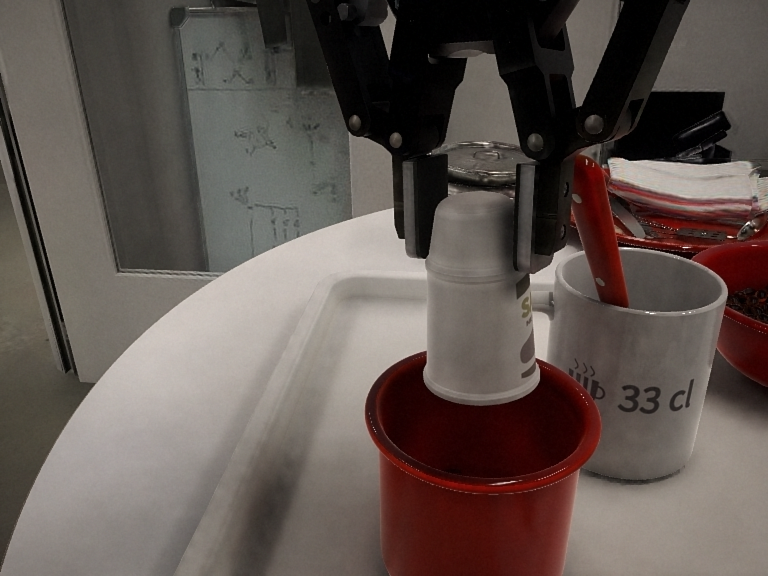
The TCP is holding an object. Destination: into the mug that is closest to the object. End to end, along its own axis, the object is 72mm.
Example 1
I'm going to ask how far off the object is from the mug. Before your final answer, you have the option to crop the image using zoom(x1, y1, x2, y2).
zoom(260, 150, 650, 540)
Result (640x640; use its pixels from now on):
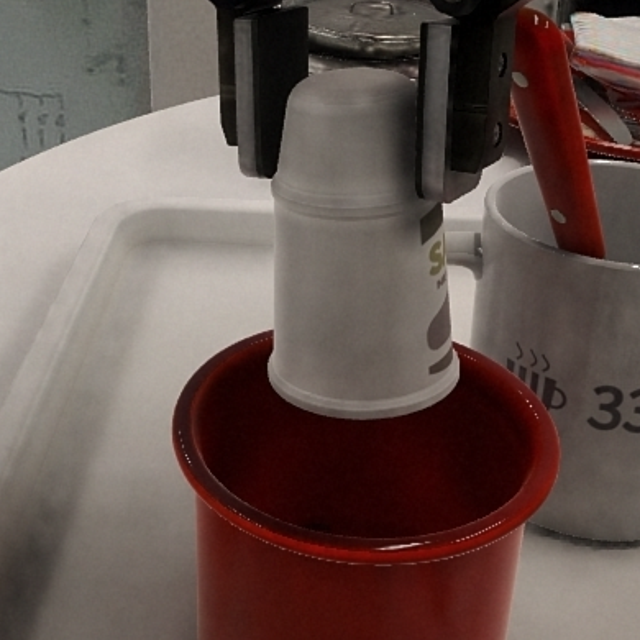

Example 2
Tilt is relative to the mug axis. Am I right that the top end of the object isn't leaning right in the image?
Yes

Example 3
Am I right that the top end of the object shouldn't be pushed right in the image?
No

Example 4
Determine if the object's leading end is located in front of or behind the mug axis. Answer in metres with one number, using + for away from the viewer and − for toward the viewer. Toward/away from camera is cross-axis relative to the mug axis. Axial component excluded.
0.005

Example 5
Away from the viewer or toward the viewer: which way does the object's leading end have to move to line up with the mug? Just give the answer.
toward

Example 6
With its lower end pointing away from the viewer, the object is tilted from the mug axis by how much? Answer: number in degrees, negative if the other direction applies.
-4

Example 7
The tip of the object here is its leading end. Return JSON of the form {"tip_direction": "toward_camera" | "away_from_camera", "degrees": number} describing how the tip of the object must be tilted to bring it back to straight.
{"tip_direction": "away_from_camera", "degrees": 4}
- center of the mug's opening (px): [363, 419]
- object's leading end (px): [362, 370]
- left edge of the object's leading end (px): [268, 370]
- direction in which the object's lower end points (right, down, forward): [0.08, 0.93, 0.36]
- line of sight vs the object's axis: 61 degrees
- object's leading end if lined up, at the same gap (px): [365, 383]
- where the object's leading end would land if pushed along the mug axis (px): [360, 406]
